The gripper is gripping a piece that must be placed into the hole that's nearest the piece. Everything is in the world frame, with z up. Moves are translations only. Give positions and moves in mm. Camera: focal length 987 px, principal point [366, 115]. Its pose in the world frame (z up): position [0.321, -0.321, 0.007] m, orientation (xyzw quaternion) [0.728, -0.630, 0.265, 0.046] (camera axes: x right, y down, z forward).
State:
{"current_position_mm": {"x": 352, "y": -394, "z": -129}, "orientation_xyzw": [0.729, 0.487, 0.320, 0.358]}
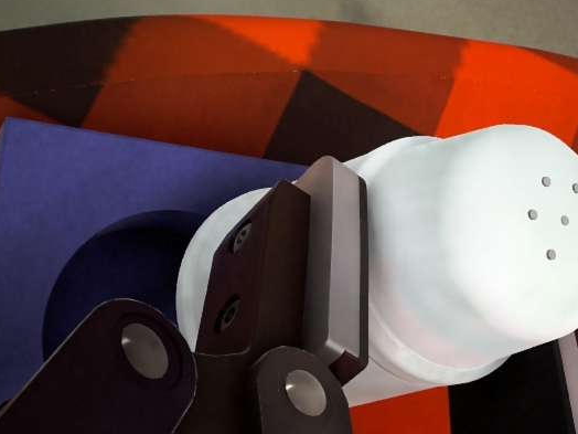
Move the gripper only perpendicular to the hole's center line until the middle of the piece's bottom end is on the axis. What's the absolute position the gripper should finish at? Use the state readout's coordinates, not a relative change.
{"x": 345, "y": -376, "z": -129}
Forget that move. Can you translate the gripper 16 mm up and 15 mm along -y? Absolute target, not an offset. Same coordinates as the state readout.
{"x": 352, "y": -409, "z": -113}
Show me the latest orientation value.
[0.729, 0.487, 0.320, 0.358]
